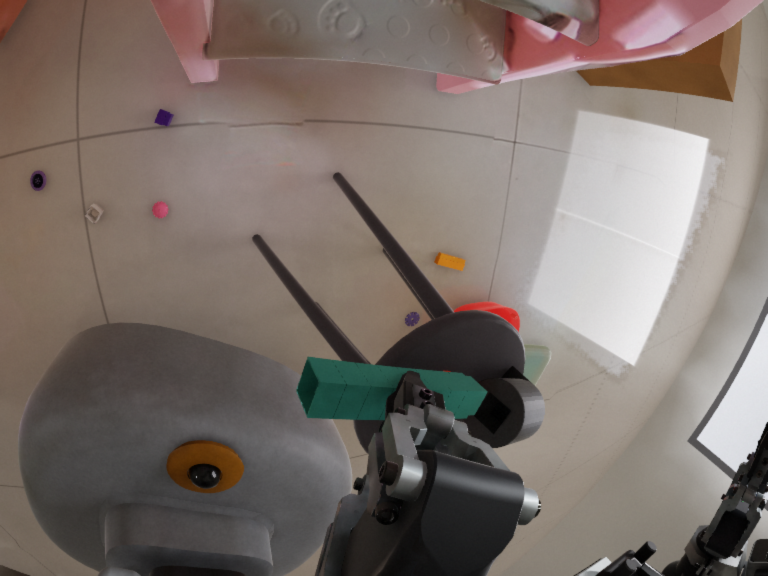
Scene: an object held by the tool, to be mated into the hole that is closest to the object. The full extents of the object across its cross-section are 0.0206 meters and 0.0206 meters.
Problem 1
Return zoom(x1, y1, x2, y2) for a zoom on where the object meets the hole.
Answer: zoom(420, 330, 540, 450)
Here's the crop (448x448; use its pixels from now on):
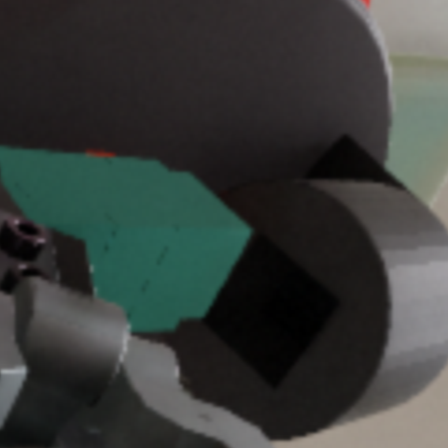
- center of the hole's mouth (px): [268, 310]
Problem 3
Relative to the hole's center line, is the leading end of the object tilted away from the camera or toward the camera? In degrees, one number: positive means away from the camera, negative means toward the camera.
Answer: -11
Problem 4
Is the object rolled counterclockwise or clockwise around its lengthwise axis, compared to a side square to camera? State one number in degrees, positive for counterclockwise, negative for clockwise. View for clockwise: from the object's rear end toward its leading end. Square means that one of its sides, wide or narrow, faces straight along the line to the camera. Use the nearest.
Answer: -35
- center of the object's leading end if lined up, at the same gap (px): [196, 319]
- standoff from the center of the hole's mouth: 0.026 m
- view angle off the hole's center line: 28°
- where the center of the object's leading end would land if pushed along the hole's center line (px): [267, 241]
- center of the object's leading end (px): [196, 244]
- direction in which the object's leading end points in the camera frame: [0.82, 0.21, 0.53]
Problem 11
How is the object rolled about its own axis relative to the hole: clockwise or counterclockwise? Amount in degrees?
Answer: counterclockwise, 3°
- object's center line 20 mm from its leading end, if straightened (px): [131, 246]
